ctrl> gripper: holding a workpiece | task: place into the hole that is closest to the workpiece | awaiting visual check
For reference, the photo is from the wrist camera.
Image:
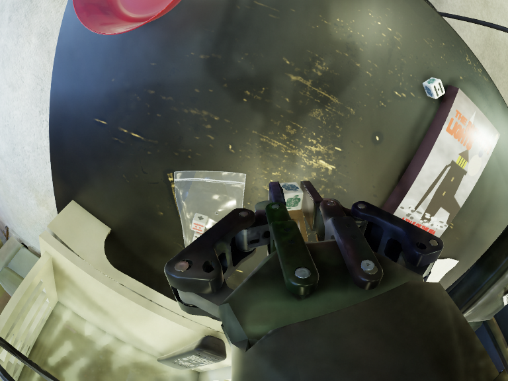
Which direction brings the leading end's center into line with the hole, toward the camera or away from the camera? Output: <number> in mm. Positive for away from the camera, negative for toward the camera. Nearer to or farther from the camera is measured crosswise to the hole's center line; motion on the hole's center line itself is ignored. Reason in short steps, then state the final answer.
Leading end at (288, 205), hole at (288, 226)
Gap along the axis ≈ 24.4 mm
Pushed straight in, it lands at (285, 228)
Its miss has a component of 3.3 px toward the camera
Scale that way ≈ 0.77 px/mm
Offset = 3.3 / 0.77 = 4.3 mm
=> 4.3

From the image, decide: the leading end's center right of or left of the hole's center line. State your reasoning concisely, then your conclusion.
Leading end at (288, 205), hole at (288, 226)
Gap along the axis ≈ 24.4 mm
Pushed straight in, it lands at (285, 228)
Its miss has a component of 2.5 px left
Scale that way ≈ 1.19 px/mm
Offset = 2.5 / 1.19 = 2.1 mm
=> Left

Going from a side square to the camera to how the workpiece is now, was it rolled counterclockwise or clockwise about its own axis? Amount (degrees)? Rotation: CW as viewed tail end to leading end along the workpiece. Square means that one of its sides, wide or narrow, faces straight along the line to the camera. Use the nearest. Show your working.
Across its leading end, its midline runs from (278, 205) to (298, 204)
Square to the camera, that would run from (278, 203) to (298, 206)
So it's rolled about 22° counterclockwise
=> Counterclockwise, 22 degrees

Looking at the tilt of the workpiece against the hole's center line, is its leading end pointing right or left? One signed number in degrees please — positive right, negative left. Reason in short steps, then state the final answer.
Leading end at (288, 205)
10 mm back along its center line: (289, 194)
If it were straight, that would be at (289, 194)
The difference has a component of 0.0 px right
At about 1.34 px/mm, that's 0.0 / 1.34 = 0.0 mm
Its tail end leans asin(0.0 / 10) = 0° that way
=> 0

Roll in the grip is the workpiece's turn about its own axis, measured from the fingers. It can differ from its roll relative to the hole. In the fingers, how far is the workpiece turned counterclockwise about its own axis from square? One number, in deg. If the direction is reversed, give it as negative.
8

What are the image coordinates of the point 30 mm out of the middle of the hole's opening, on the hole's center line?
(292, 196)

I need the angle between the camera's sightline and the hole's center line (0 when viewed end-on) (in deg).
50 degrees

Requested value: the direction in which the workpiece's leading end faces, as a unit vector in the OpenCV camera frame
[-0.03, 0.85, 0.52]

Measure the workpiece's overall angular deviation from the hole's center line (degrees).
0 degrees
